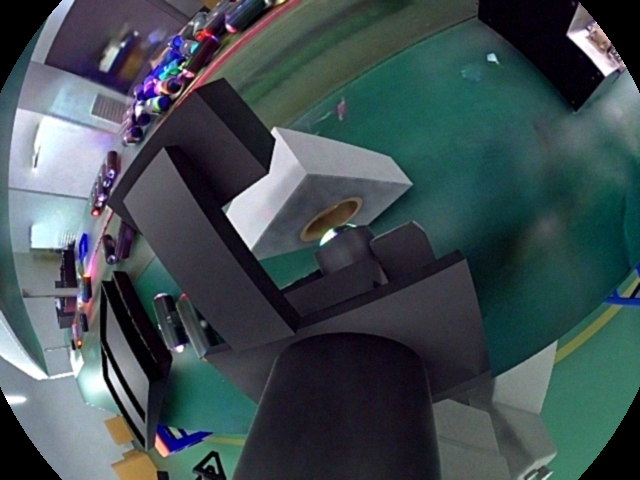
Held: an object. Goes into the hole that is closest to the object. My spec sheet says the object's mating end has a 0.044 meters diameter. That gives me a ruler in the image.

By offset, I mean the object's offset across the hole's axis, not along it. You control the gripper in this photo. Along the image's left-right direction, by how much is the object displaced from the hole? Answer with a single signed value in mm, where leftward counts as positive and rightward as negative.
+2.0 mm

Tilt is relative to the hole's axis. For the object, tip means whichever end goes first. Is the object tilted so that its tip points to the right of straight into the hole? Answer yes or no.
yes

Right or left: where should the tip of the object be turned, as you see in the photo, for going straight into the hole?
left

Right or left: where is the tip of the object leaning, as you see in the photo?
right
